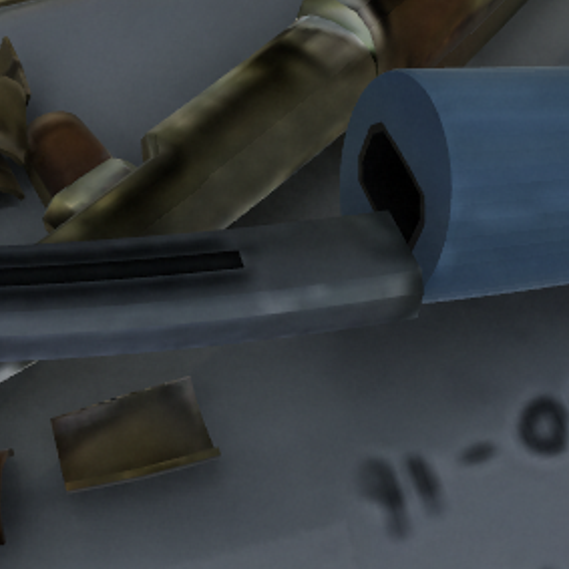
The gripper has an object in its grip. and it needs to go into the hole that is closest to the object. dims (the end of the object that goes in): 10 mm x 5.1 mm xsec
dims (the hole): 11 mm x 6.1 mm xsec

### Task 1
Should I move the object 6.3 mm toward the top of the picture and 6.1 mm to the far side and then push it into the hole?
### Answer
No. Swing the object's back end 4° toward the top of the picture and 8° to the near side, pivoting on its leading end. Turn it 8° clockwise, as seen from its back end. Then make that move, and push it straight in.

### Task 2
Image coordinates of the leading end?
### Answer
(399, 263)

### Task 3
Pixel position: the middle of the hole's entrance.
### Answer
(390, 187)

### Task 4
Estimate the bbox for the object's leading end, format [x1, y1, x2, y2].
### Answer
[377, 211, 423, 318]

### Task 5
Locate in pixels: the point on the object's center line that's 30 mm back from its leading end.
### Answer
(14, 302)

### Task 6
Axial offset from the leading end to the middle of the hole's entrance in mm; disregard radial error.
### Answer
2.7 mm

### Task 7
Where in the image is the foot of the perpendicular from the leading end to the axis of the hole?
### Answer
(362, 189)

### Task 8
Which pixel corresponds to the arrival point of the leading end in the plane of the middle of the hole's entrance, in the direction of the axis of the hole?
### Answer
(428, 260)

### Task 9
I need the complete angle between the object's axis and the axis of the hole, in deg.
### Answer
9°

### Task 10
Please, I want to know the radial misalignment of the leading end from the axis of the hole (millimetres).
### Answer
8.8 mm
